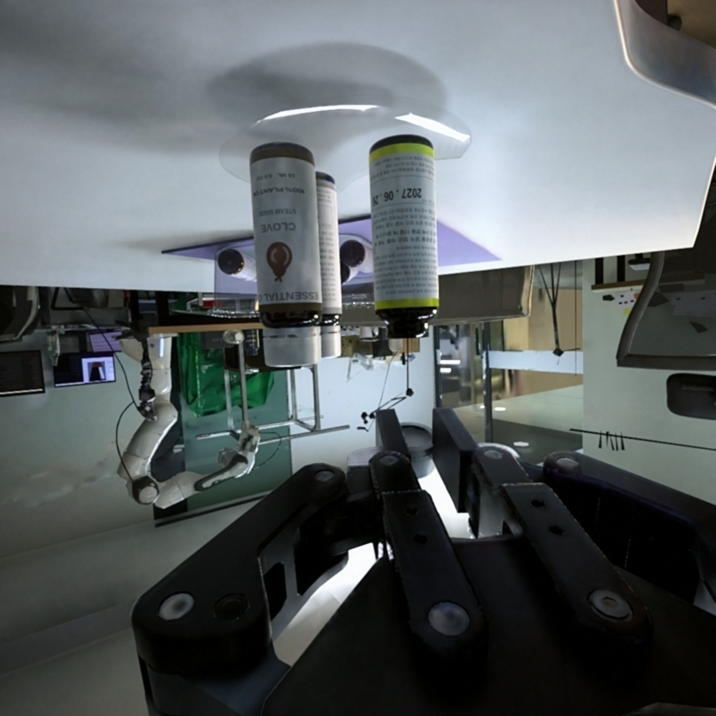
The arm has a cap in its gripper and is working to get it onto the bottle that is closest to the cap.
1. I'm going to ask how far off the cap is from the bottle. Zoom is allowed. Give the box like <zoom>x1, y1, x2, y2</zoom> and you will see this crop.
<zoom>320, 280, 500, 460</zoom>
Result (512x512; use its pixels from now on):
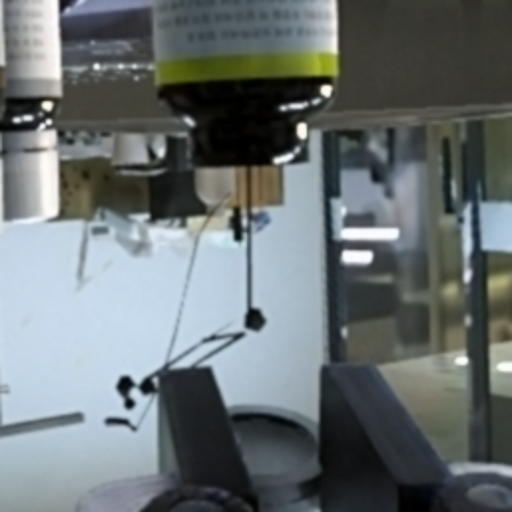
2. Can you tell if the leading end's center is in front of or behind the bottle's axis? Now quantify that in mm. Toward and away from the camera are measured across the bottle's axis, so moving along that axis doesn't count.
Hard to tell from this view: somewhere between 18 mm in front and 11 mm behind. A closer look or another angle would help.
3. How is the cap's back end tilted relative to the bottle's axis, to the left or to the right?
Left
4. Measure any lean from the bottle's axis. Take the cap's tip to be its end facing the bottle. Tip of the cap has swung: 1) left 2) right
2
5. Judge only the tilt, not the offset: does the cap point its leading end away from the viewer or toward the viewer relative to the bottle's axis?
Toward
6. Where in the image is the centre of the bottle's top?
(249, 164)
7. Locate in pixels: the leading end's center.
(257, 441)
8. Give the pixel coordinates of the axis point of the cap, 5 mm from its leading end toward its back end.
(256, 472)
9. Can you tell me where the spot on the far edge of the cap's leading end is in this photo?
(257, 403)
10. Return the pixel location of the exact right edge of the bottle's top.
(310, 162)
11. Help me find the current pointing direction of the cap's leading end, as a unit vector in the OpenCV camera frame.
[-0.01, -0.93, -0.37]
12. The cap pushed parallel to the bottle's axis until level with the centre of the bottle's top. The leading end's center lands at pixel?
(247, 162)
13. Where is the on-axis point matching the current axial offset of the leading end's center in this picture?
(259, 454)
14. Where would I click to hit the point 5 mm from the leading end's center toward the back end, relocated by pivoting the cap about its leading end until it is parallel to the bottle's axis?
(259, 476)
